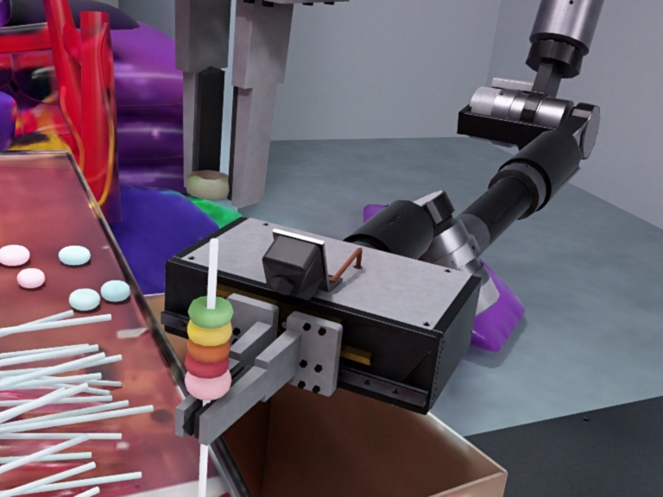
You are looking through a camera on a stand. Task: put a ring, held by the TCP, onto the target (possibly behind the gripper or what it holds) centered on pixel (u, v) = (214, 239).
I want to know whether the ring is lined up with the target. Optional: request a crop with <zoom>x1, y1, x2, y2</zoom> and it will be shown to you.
<zoom>160, 160, 270, 270</zoom>
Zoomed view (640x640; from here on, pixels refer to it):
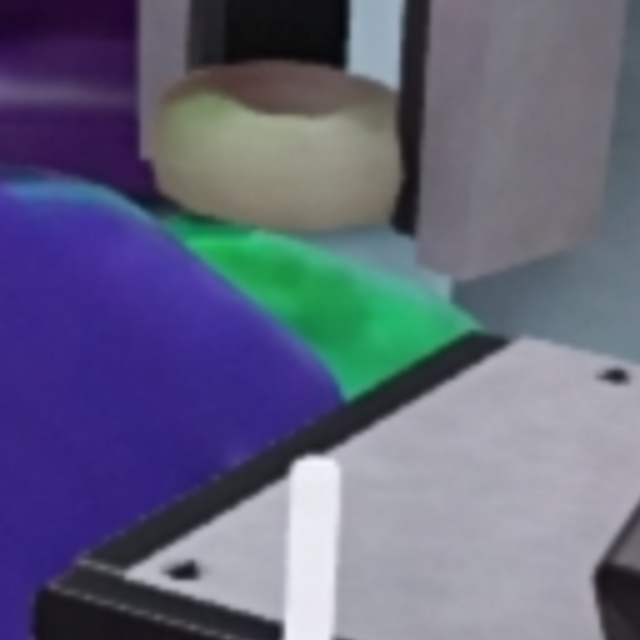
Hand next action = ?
Shift the ring 3 mm to the right and 3 mm nearer to the camera. Then guide it straight on.
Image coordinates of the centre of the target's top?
(317, 465)
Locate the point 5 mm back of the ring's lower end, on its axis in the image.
(288, 128)
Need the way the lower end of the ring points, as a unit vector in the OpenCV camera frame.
[-0.11, 0.92, 0.38]
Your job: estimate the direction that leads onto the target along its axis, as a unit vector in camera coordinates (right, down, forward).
[-0.11, 0.92, 0.39]
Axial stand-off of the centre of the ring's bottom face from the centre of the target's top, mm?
17 mm
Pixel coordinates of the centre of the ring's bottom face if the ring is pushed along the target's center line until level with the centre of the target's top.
(272, 443)
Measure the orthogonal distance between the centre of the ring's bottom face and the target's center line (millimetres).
5
